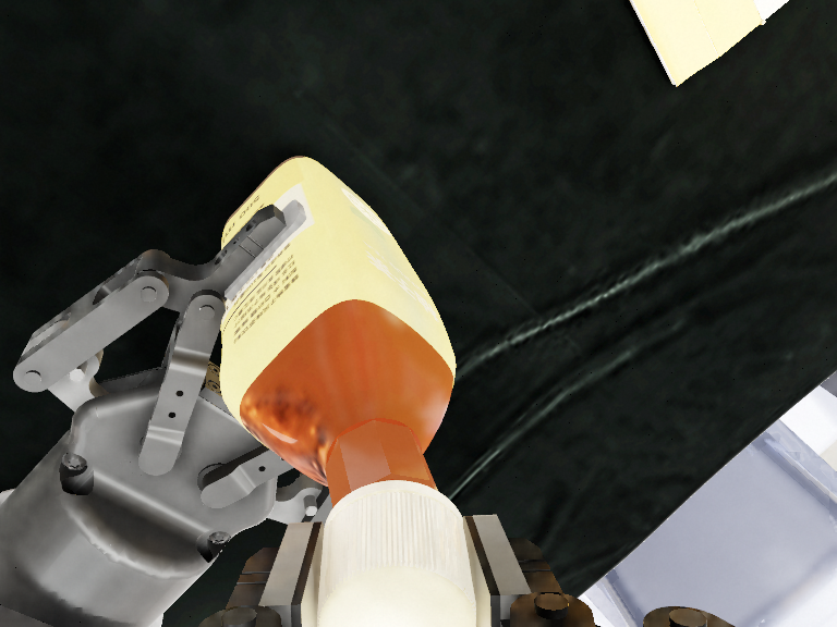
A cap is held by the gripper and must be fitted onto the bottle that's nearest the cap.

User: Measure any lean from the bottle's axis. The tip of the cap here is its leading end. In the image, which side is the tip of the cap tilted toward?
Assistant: Right
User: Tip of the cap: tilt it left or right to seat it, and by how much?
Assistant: Left by 10.5°
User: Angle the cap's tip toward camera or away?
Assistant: toward
